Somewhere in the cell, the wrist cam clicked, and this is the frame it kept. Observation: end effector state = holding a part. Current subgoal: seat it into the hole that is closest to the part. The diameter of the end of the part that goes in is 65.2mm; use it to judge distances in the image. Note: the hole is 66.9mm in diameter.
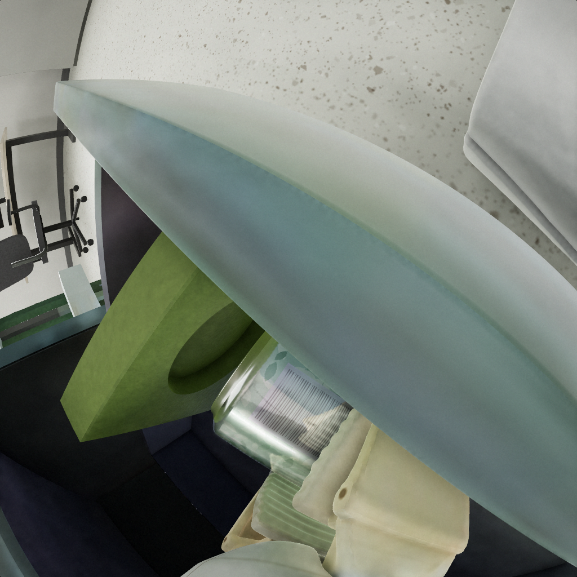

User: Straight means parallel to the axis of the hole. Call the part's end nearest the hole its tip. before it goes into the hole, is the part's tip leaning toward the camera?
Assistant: yes
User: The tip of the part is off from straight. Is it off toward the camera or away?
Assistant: toward
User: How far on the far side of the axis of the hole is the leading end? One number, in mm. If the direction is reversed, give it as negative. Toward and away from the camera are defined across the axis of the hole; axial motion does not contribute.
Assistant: 0.8
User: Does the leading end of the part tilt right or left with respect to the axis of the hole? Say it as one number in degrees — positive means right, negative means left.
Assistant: -10
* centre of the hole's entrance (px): (227,347)
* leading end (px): (242,366)
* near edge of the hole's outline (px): (204,322)
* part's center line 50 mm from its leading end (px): (331,425)
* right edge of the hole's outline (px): (277,300)
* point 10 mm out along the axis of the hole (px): (241,361)
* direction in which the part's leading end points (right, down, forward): [-0.82, -0.57, 0.09]
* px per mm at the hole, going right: 2.1
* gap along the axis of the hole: 11.9 mm
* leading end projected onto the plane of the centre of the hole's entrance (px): (226,348)
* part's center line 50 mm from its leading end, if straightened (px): (322,443)
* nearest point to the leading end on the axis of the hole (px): (243,364)
